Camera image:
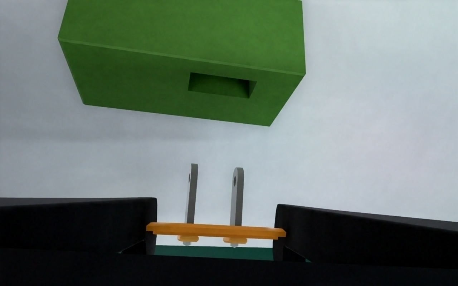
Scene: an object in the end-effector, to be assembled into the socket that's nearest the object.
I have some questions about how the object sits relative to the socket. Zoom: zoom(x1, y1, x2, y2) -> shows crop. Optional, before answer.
zoom(120, 36, 370, 286)
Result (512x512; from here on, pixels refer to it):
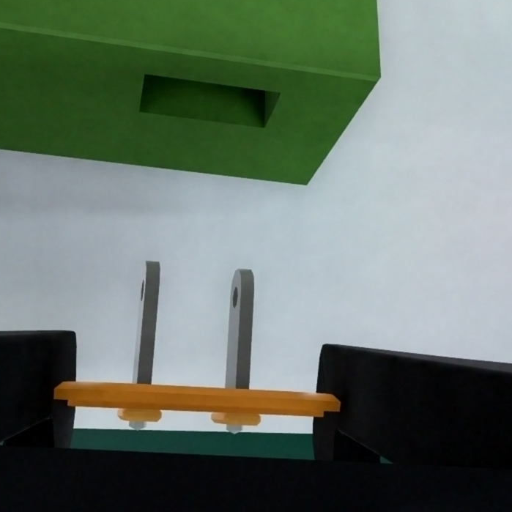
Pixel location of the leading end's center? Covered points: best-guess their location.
[197, 266]
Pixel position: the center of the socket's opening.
[208, 102]
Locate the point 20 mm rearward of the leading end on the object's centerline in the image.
[190, 423]
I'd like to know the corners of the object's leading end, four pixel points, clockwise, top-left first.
[146, 258], [254, 266], [244, 273], [142, 265]
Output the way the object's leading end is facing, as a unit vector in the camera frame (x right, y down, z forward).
[0.04, -0.97, 0.25]
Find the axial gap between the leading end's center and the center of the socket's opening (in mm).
18.7 mm
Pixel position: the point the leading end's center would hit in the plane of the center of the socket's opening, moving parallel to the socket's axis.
[204, 141]
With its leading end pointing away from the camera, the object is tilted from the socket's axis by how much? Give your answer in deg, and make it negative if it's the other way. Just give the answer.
-8.2
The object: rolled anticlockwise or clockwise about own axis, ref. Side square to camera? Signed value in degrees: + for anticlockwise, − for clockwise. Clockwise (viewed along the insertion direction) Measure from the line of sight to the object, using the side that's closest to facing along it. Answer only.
-10.3
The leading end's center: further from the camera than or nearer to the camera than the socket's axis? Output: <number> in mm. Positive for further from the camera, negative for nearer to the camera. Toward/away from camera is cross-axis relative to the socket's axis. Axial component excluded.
10.3
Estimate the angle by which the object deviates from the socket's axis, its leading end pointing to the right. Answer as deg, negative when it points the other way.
-0.5
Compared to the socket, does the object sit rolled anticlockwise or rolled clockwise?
clockwise
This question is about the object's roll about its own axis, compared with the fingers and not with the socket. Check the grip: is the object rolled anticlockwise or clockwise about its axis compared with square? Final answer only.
clockwise
